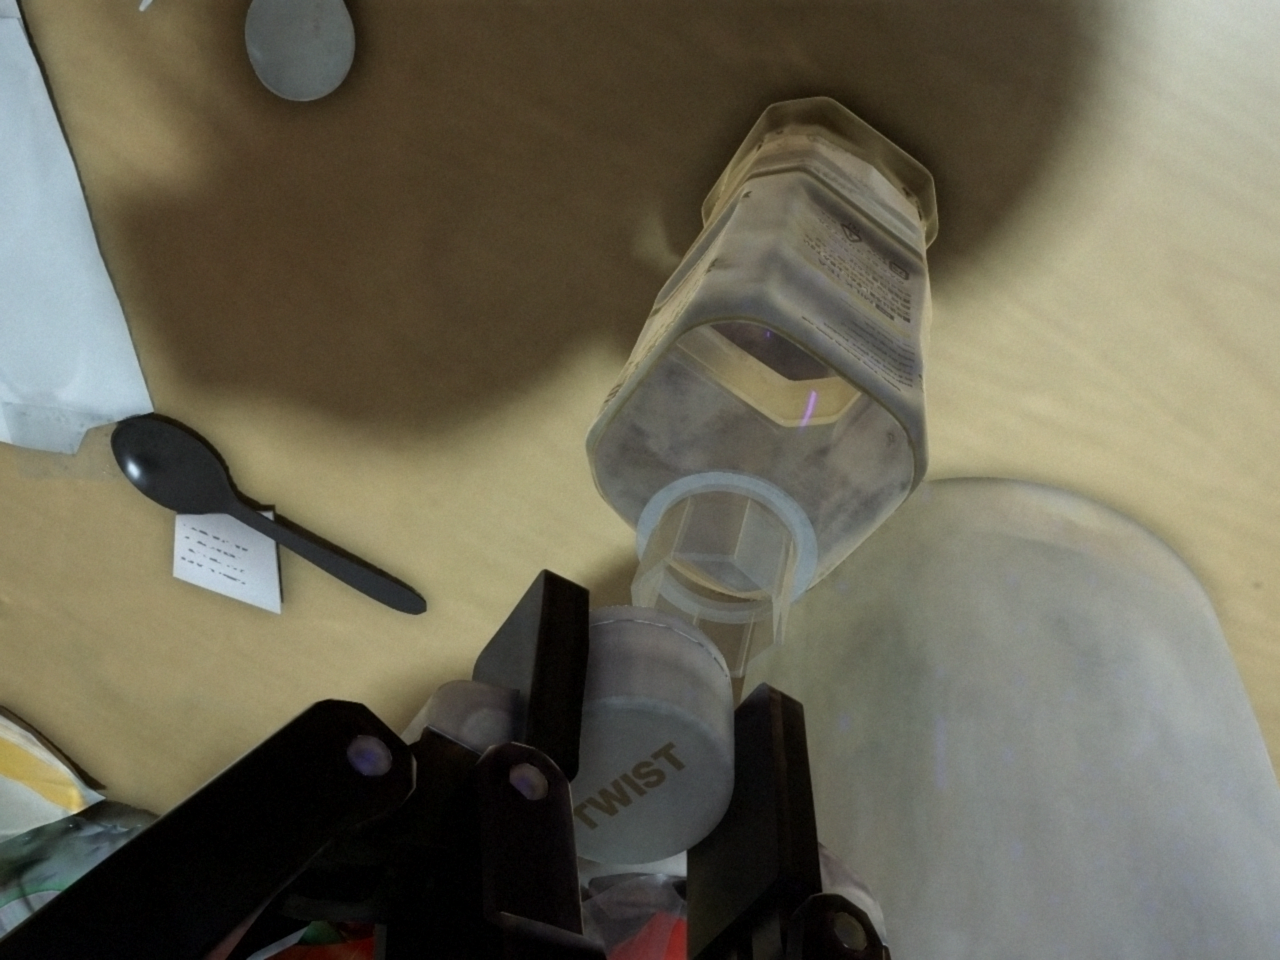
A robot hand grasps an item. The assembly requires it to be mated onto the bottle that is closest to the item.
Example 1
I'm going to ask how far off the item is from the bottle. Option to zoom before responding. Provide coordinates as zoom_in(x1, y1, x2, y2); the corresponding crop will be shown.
zoom_in(440, 430, 940, 930)
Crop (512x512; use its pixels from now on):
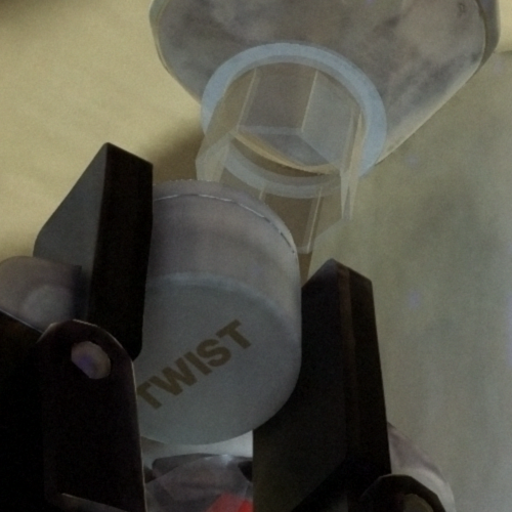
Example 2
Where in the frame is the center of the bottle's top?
(272, 191)
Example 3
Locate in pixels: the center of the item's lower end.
(190, 269)
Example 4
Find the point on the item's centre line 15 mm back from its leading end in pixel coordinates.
(191, 336)
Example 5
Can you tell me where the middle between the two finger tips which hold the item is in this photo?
(206, 251)
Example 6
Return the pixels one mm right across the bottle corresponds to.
6.2
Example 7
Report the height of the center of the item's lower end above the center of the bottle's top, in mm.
23 mm
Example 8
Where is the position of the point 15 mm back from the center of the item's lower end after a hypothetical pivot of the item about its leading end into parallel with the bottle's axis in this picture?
(166, 339)
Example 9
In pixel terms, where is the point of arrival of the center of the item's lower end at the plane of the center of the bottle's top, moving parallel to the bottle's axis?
(220, 181)
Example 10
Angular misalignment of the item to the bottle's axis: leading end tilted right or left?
Left
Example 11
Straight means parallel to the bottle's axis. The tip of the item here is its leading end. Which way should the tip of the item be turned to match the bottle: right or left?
Right
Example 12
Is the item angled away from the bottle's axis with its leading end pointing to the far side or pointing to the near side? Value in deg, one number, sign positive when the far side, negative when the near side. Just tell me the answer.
+6
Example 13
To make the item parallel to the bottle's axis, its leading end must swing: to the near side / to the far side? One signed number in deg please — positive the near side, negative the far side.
+6
